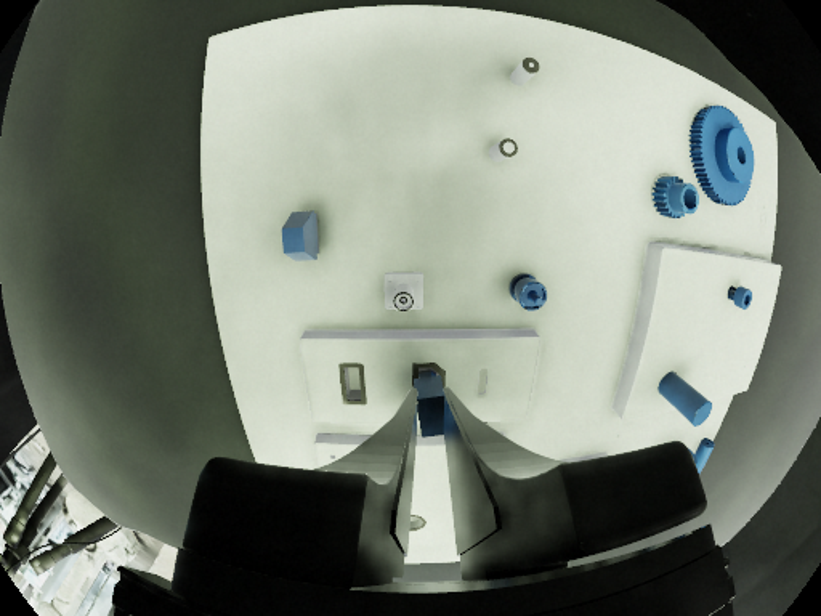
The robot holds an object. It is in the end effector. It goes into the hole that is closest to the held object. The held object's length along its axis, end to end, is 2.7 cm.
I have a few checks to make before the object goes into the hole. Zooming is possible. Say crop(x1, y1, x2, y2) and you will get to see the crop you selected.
crop(320, 310, 490, 480)
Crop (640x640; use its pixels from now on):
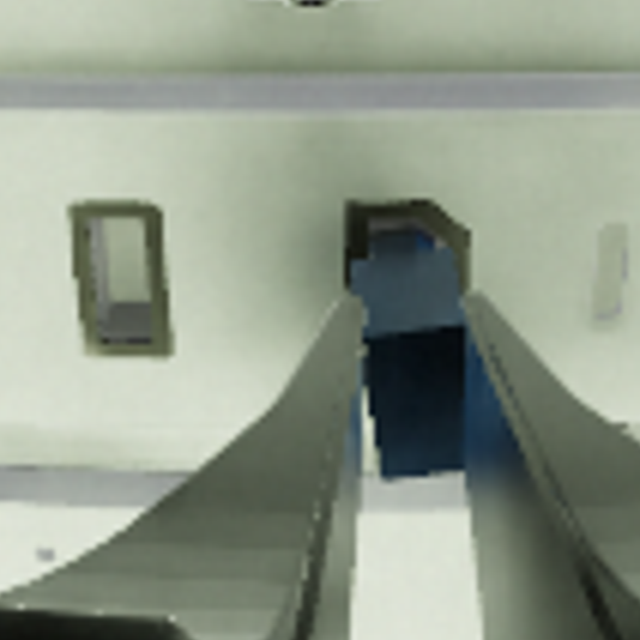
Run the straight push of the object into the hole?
Yes. It's lined up and straight, so push it straight in.
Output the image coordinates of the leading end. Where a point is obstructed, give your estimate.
(408, 281)
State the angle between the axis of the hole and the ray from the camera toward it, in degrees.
32
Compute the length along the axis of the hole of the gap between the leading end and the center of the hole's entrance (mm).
0.5
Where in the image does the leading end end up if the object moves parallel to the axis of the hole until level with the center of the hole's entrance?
(408, 279)
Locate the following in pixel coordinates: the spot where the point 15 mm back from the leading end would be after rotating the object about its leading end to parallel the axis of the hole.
(415, 346)
